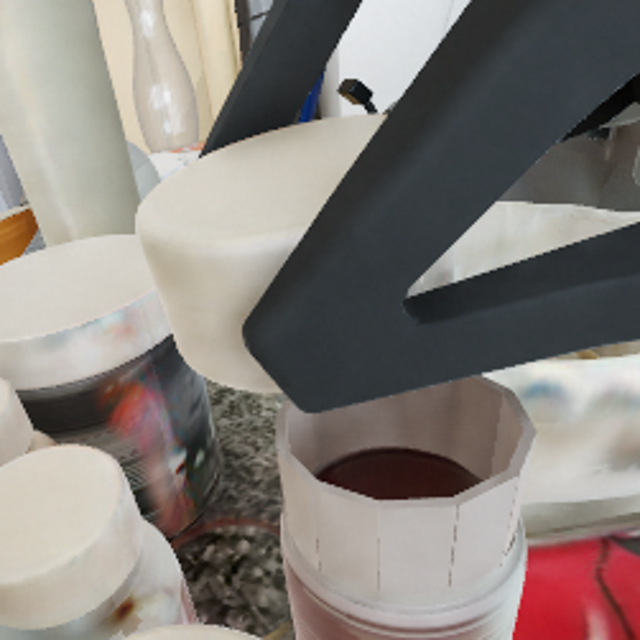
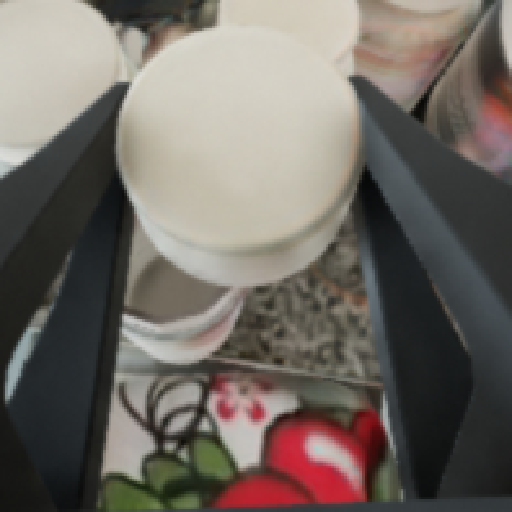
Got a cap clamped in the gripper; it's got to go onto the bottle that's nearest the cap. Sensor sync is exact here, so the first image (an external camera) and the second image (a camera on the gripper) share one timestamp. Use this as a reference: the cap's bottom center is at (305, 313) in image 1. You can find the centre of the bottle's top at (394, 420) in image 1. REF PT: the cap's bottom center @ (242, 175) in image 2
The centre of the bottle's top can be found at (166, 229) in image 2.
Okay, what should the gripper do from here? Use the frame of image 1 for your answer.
Tilt the cap's upper end 2° right and 5° away from the camera, pivoting on its bottom. Shift the cap 12 mm right and 11 mm toward the camera. Then slide it straight on.

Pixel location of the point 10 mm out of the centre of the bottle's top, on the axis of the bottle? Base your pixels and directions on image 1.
(394, 361)

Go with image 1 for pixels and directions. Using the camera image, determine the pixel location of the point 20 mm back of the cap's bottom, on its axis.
(284, 181)

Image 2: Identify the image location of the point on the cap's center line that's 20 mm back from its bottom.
(241, 130)

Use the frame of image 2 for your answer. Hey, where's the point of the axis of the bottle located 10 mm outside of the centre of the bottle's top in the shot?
(163, 217)

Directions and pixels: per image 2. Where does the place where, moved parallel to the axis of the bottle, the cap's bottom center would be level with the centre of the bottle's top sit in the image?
(239, 194)

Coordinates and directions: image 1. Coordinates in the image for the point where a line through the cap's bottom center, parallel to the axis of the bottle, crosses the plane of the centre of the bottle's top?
(311, 383)

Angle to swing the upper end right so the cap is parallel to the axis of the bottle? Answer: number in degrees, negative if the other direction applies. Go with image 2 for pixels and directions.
4

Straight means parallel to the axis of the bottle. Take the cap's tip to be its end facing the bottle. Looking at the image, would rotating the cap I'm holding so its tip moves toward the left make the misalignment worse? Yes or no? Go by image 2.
No
